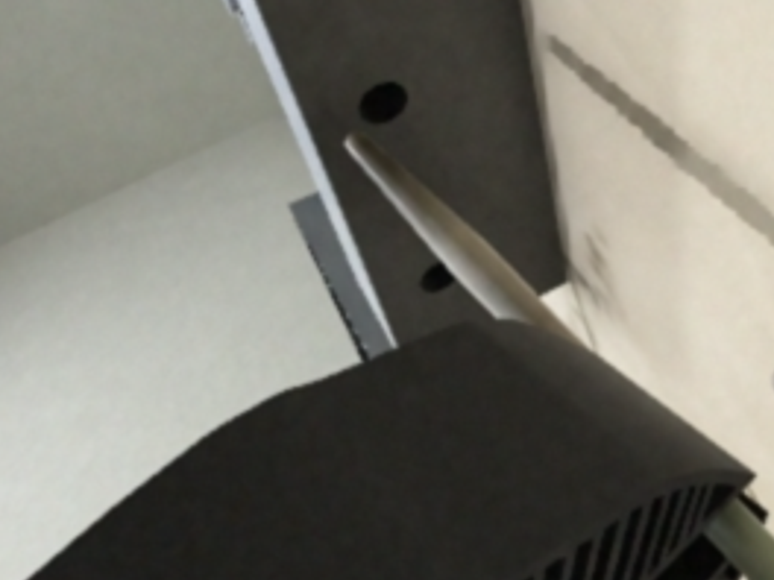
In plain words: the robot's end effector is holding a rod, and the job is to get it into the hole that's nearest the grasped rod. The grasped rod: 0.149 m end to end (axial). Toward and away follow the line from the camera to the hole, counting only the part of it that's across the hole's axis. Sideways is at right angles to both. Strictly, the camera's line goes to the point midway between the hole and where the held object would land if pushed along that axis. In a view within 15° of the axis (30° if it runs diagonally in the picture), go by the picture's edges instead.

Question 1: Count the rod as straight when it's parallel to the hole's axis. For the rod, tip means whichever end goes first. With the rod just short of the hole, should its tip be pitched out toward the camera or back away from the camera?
Out toward the camera
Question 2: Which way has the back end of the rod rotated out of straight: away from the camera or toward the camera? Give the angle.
Toward the camera, 5°
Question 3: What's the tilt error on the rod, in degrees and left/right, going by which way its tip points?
7° left
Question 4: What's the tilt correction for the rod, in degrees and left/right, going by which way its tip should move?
7° right
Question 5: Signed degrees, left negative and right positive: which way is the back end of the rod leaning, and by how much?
+7°
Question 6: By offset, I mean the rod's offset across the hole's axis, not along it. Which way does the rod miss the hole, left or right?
left
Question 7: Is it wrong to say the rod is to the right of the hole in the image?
Yes
